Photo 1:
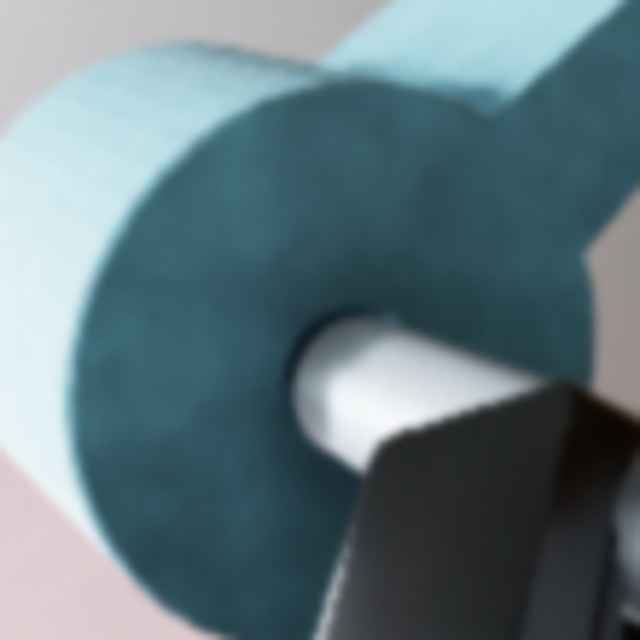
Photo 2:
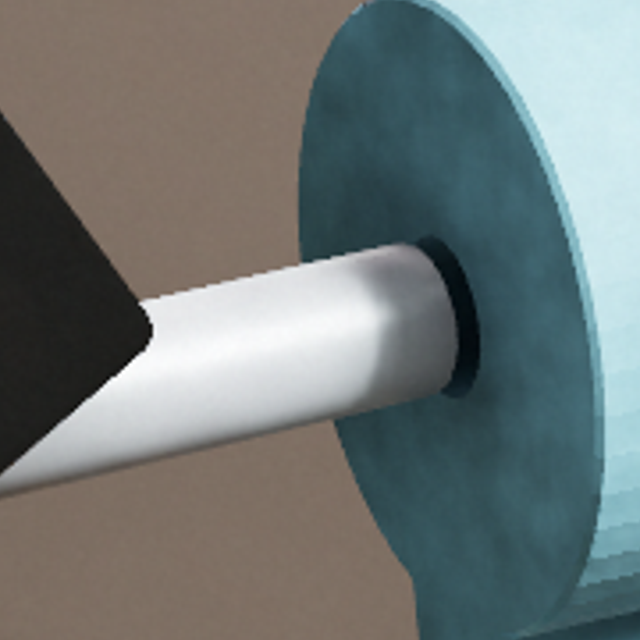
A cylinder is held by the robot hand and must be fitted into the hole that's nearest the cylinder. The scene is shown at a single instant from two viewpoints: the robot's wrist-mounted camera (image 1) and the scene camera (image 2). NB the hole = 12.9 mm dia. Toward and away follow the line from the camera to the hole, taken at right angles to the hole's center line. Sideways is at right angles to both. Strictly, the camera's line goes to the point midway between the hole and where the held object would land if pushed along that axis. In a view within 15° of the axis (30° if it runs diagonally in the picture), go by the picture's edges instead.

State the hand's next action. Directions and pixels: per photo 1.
Tilt the cylinder's rear end 4 deg away from the viewer, pivoting on its leading end. Then push it straight in.
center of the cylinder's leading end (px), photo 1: [358, 385]
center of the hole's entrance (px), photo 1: [352, 378]
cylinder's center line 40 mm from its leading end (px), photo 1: [605, 499]
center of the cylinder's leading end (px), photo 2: [418, 318]
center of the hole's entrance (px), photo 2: [441, 317]
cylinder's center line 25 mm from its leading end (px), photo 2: [138, 384]
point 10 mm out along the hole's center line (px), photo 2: [326, 341]
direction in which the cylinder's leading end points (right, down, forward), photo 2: [0.82, -0.18, 0.54]
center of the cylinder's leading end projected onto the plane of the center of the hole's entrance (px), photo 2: [443, 313]
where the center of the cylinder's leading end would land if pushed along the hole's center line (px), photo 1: [346, 379]
